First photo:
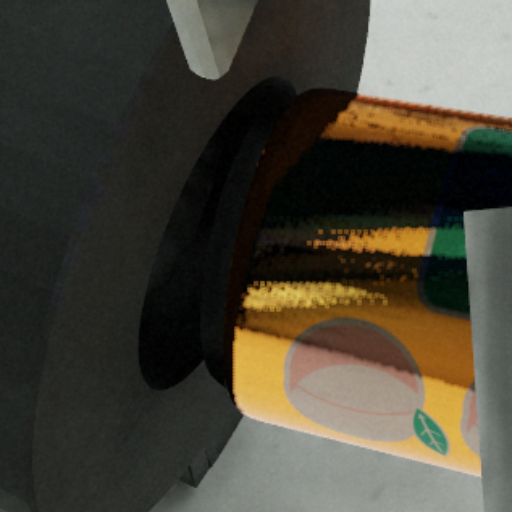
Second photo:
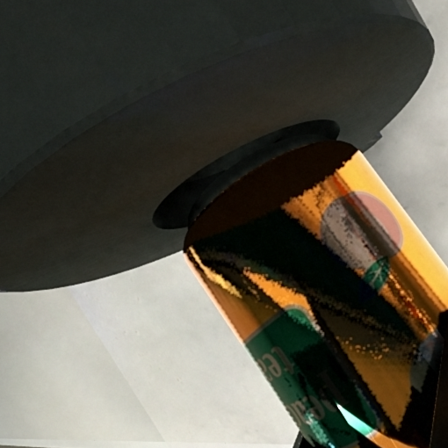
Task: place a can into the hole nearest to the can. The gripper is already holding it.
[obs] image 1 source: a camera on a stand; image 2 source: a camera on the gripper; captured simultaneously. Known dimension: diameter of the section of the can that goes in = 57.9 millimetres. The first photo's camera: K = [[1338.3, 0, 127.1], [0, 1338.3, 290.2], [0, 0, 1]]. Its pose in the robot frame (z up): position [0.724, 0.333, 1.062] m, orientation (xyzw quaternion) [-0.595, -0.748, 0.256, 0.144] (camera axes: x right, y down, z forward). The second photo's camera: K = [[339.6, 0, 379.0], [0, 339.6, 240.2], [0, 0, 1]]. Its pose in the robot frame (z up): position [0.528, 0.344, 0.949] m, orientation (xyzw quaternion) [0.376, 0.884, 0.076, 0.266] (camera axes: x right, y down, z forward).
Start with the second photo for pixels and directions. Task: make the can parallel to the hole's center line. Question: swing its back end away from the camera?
Yes
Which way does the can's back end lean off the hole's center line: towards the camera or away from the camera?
Towards
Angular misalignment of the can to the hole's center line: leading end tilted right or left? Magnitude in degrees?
3° left
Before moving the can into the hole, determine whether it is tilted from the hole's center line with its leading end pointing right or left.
Left
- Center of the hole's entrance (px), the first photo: x=223, y=236
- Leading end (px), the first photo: x=248, y=245
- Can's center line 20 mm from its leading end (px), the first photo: x=360, y=269
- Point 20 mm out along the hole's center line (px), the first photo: x=327, y=279
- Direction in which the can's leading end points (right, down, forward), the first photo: [-0.91, -0.21, 0.35]
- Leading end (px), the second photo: x=267, y=189
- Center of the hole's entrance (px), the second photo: x=256, y=178
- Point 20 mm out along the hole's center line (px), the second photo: x=292, y=235
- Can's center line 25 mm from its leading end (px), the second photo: x=315, y=256
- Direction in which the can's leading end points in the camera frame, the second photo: [-0.59, -0.80, 0.08]
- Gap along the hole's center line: 4 mm
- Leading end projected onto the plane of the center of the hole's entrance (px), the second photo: x=259, y=176
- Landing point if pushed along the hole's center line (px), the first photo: x=225, y=236
